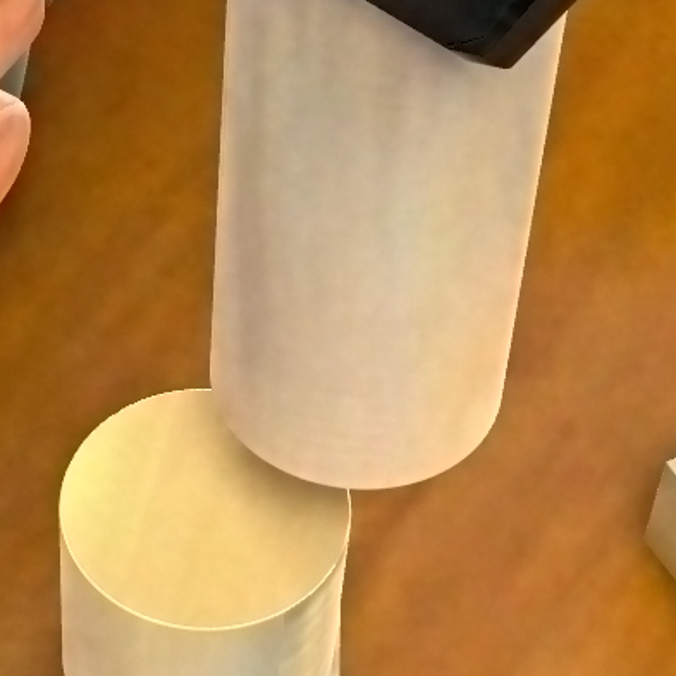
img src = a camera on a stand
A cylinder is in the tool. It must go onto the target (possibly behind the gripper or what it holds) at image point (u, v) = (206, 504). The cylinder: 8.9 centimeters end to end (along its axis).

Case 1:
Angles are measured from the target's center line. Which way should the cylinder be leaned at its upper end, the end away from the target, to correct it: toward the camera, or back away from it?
Toward the camera

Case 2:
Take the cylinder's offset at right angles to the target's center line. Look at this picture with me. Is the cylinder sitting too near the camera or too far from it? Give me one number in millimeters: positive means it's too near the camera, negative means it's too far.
-12 mm

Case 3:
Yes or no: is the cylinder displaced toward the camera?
No

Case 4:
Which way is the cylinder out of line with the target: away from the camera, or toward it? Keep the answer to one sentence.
It is out of line away from the camera.

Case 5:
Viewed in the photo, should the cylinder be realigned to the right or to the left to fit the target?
Left
